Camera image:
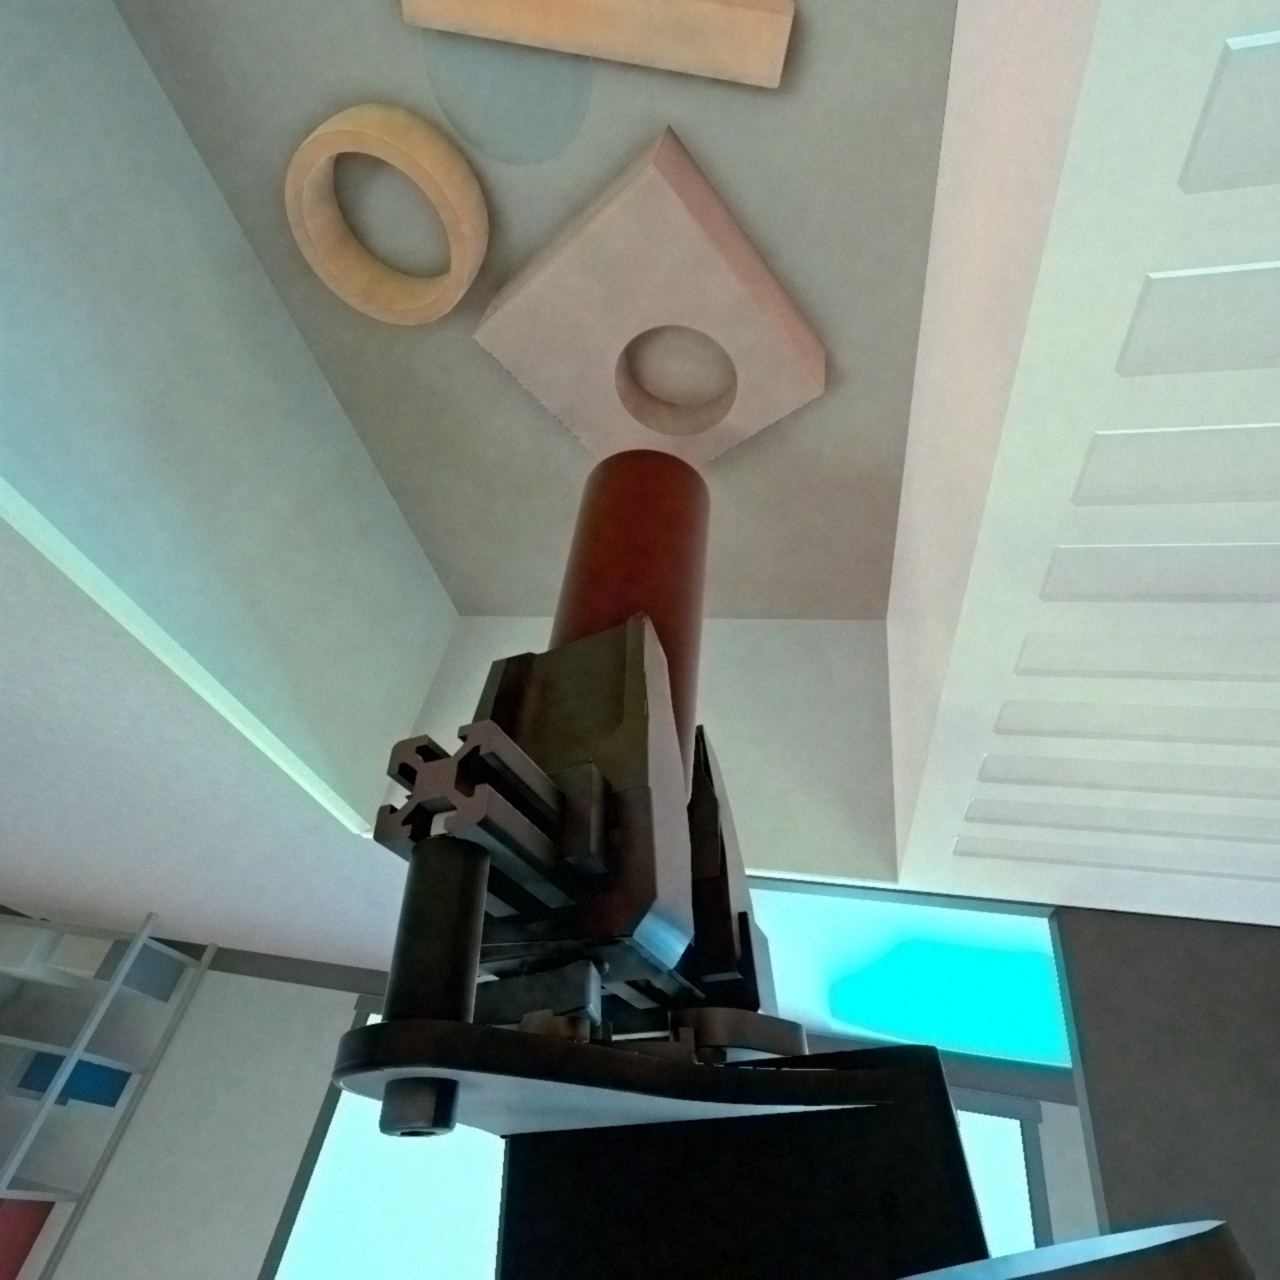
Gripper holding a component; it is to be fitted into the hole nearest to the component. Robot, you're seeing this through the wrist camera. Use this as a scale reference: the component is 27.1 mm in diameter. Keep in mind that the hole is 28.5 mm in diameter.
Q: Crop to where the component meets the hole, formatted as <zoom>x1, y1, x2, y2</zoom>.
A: <zoom>500, 290, 900, 690</zoom>
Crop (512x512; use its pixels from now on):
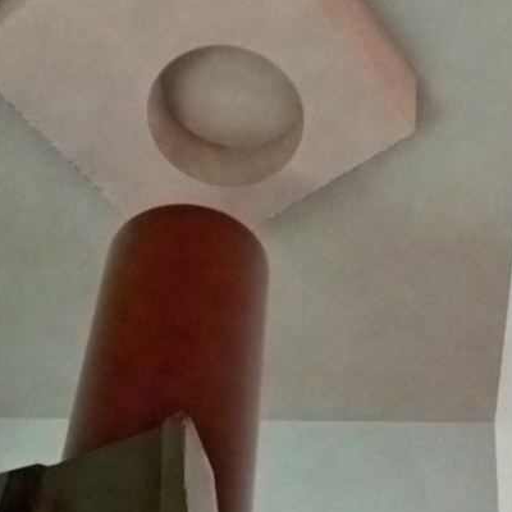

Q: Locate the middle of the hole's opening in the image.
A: (224, 120)

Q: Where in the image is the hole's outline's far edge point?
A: (208, 184)

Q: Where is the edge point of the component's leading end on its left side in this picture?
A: (107, 251)

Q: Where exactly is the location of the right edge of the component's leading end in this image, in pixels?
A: (268, 284)

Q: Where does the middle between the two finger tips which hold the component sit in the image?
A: (161, 504)

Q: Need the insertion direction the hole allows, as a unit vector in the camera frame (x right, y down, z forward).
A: [0.17, -0.78, 0.60]

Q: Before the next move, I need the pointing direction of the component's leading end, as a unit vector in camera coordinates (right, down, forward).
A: [0.11, -0.80, 0.59]

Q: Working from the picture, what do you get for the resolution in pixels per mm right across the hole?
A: 5.6

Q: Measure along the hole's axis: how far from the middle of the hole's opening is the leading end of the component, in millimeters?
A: 32.3 mm

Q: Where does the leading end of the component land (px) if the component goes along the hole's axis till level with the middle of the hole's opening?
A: (216, 152)

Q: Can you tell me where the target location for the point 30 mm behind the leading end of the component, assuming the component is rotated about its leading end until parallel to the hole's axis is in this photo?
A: (154, 403)

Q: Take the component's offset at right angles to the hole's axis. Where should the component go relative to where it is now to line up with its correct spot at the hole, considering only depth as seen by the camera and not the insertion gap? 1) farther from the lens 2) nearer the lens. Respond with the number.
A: 2

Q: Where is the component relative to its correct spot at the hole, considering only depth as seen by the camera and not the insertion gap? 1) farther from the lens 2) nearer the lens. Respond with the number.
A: 1
